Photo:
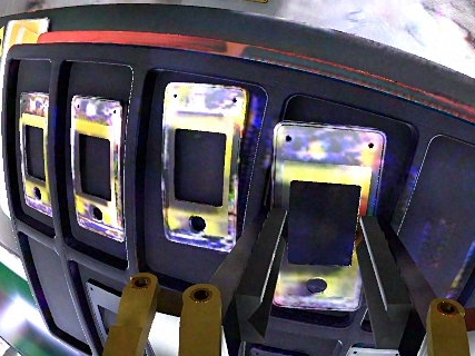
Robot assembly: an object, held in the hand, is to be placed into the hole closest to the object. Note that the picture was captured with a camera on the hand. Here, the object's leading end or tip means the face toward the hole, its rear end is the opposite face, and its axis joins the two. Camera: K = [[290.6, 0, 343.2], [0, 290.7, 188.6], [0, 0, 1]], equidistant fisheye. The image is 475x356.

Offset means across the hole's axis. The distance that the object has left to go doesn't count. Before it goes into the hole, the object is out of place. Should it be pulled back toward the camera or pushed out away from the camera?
Pushed out
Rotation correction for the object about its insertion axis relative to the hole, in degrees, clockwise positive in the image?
+9
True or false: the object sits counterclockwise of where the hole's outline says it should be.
True.
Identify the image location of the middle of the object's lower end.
[322, 225]
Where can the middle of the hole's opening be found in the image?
[321, 233]
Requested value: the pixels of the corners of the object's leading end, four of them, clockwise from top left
[276, 119], [386, 129], [359, 305], [272, 299]
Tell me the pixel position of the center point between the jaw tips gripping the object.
[322, 230]
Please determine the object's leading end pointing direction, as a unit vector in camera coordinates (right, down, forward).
[-0.06, -0.30, 0.95]
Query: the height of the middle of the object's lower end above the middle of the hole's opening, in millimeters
18 mm
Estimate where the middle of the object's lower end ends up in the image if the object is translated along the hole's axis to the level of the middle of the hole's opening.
[322, 211]
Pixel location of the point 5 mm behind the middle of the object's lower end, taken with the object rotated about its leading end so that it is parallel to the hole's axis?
[322, 229]
